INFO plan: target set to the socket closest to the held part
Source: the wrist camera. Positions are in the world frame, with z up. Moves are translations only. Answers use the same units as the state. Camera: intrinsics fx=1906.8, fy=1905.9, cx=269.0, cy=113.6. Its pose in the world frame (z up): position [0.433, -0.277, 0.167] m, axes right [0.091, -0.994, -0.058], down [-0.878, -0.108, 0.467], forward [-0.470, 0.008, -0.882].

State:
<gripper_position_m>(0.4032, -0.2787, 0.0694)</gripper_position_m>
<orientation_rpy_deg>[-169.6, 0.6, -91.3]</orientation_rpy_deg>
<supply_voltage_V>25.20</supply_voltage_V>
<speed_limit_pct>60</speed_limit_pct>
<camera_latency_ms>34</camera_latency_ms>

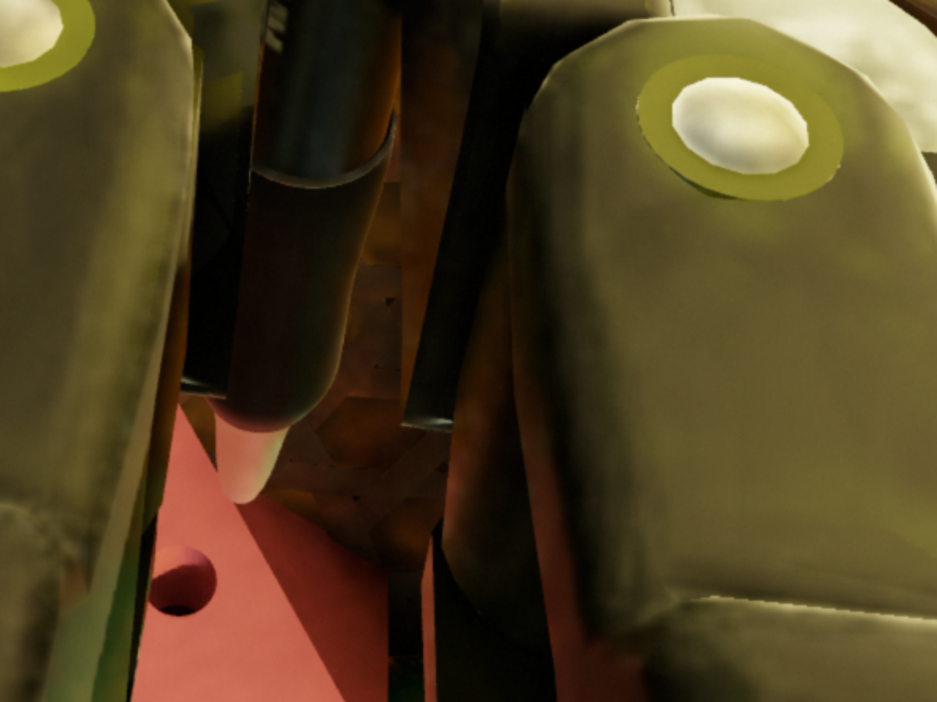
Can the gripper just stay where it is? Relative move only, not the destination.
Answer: (0.0000, 0.0000, 0.0000)

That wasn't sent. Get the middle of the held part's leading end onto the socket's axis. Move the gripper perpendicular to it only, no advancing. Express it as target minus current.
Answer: (0.0002, 0.0045, -0.0003)
